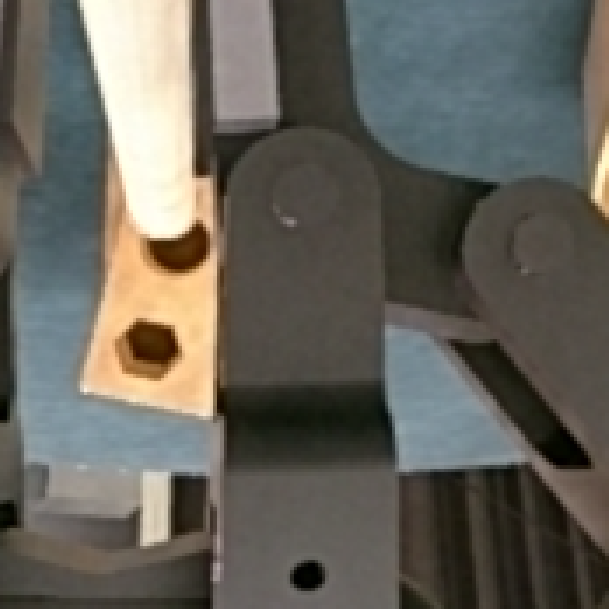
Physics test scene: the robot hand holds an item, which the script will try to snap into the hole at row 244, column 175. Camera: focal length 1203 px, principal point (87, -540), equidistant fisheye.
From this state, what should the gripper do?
Swing the item's rear end 13 degrees down in the image, pivoting on its leading end. Move the item 2 mm right and 10 mm down in the image. Then guide it straight in.
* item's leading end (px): (163, 204)
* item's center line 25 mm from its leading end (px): (160, 177)
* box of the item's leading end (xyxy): [126, 170, 200, 238]
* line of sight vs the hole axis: 3 degrees
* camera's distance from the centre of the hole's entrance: 31.5 cm
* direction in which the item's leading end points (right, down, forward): [0.08, 0.75, 0.65]
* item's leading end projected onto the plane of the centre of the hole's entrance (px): (167, 205)
